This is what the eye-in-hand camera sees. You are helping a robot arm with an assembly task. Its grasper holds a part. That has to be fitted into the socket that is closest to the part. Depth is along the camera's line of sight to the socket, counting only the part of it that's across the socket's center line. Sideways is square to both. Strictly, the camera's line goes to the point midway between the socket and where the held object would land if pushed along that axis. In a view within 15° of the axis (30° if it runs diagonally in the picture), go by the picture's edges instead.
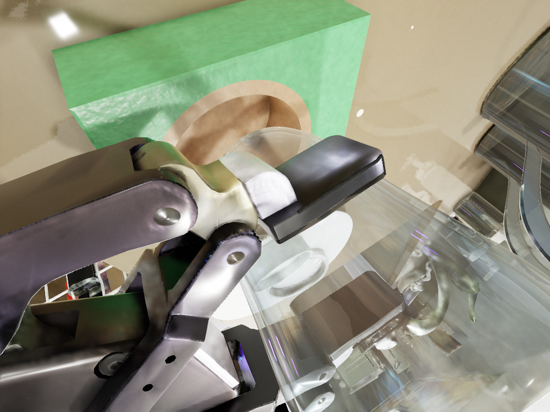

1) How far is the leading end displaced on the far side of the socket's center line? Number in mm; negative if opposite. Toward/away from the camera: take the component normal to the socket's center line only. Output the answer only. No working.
+15
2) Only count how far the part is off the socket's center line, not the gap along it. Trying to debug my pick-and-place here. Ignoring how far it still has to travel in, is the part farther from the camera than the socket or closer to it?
Farther
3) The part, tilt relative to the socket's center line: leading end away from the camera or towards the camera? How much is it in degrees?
Away, 21°
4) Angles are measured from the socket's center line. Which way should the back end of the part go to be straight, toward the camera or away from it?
Away from the camera, by 21°.
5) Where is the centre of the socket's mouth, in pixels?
(240, 162)
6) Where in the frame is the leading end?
(270, 187)
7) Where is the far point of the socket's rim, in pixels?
(265, 194)
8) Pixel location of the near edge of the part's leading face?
(235, 140)
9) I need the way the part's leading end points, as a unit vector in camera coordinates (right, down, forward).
[-0.38, -0.48, 0.79]
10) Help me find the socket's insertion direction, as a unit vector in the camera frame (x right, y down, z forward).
[-0.51, -0.69, 0.51]
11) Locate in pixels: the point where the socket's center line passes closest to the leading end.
(252, 178)
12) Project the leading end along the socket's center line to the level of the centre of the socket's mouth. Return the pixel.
(259, 172)
